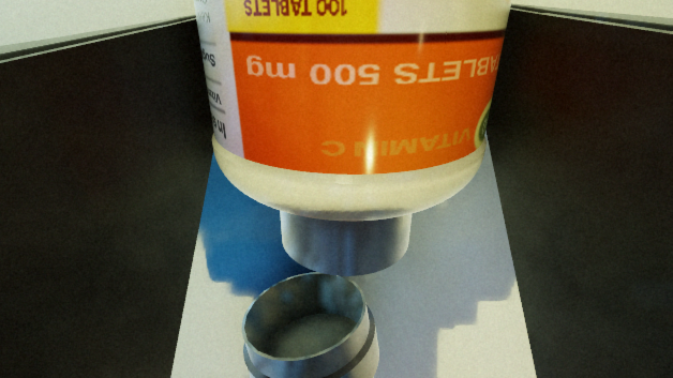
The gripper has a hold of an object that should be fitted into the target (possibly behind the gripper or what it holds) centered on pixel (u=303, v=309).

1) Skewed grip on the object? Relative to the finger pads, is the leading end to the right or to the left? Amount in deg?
left, 2°
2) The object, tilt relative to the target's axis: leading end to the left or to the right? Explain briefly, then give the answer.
Leading end at [344, 234]
50 mm back along its center line: [349, 17]
If it were straight, that would be at [307, 22]
The difference has a component of 37.6 px to the right
At about 4.97 px/mm, that's 37.6 / 4.97 = 7.6 mm
Its rear end leans asin(7.6 / 50) = 9° that way, so its leading end points to the left
Final answer: left
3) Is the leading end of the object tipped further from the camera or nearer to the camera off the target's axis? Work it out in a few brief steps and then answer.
If it were straight, the object would be seen about 62° from end-on
It's seen about 56° from end-on
Its rear end leans 62 - 56 = 6° nearer to the camera, so its leading end points further from the camera
Final answer: further
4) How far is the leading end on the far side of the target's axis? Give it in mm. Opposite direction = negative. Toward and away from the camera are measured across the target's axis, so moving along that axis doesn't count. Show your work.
Leading end at [344, 234], target at [303, 309]
Gap along the axis ≈ 24.2 mm
Pushed straight in, it lands at [358, 309]
Its miss has a component of 13.1 px nearer to the camera
Scale that way ≈ 2.35 px/mm
Offset = 13.1 / 2.35 = 5.6 mm
Final answer: -5.6
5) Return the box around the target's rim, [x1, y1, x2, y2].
[244, 273, 363, 358]
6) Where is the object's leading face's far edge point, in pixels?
[335, 203]
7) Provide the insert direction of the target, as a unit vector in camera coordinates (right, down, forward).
[0.17, 0.92, 0.34]
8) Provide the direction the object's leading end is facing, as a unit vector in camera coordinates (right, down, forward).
[0.00, 0.90, 0.44]
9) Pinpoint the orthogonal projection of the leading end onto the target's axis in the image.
[286, 236]
